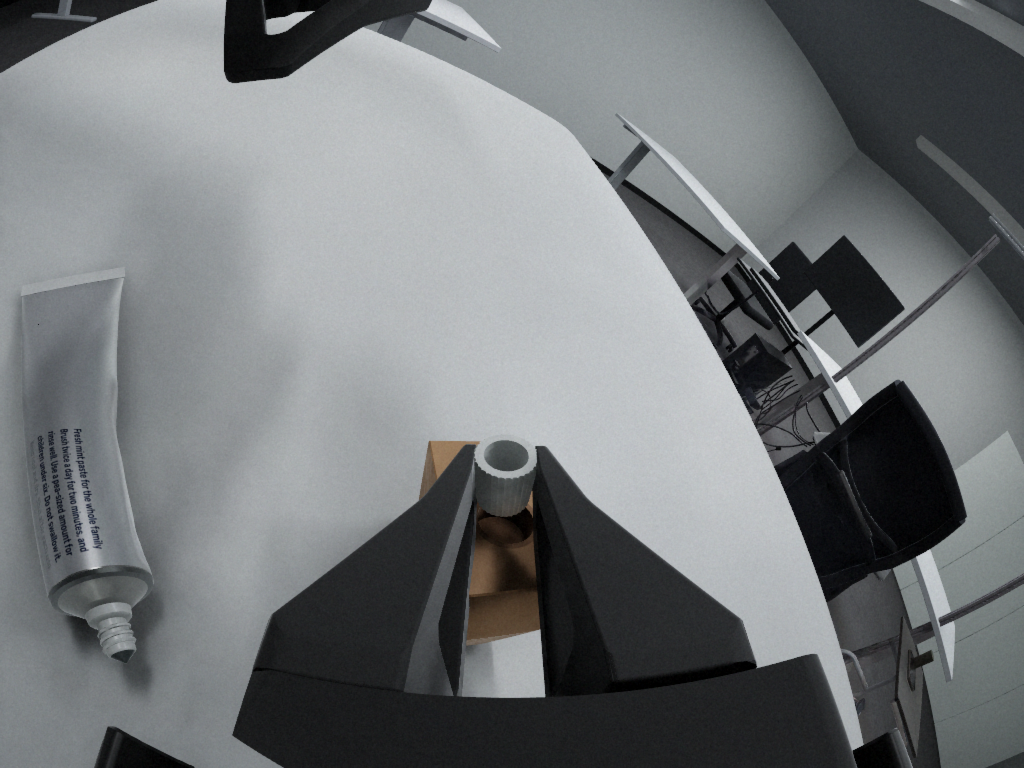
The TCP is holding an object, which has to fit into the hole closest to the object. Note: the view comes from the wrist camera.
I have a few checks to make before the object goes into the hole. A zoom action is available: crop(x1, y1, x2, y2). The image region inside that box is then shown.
crop(400, 430, 570, 600)
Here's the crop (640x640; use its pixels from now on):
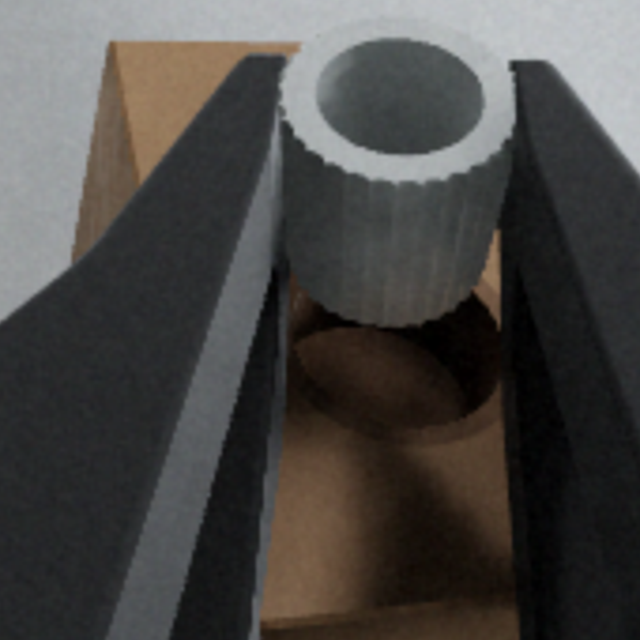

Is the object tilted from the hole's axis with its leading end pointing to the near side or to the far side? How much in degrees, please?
Far side, 3°

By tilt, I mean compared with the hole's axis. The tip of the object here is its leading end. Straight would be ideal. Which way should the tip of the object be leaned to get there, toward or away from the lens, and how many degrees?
Toward the lens, 3°

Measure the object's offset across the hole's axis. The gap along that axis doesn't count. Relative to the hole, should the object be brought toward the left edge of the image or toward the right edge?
It should be brought toward the right edge.

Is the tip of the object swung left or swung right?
It's swung right.

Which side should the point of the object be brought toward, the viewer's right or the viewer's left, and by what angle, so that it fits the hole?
The viewer's left, 10°

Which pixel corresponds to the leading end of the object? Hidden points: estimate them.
x=385, y=256

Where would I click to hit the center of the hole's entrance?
x=399, y=337

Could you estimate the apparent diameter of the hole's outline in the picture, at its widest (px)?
219 px

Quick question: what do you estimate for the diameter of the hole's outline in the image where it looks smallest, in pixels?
165 px

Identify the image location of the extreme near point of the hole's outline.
x=368, y=418

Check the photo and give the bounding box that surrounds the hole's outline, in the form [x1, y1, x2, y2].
[291, 253, 504, 428]

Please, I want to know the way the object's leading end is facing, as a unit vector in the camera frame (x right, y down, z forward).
[-0.07, 0.82, 0.57]

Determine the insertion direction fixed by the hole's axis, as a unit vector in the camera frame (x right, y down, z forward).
[-0.25, 0.80, 0.55]

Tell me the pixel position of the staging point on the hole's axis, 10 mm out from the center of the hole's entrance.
x=432, y=254

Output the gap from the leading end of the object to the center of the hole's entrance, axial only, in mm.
8.5 mm

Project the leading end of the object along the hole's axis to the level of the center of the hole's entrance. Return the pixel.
x=359, y=327
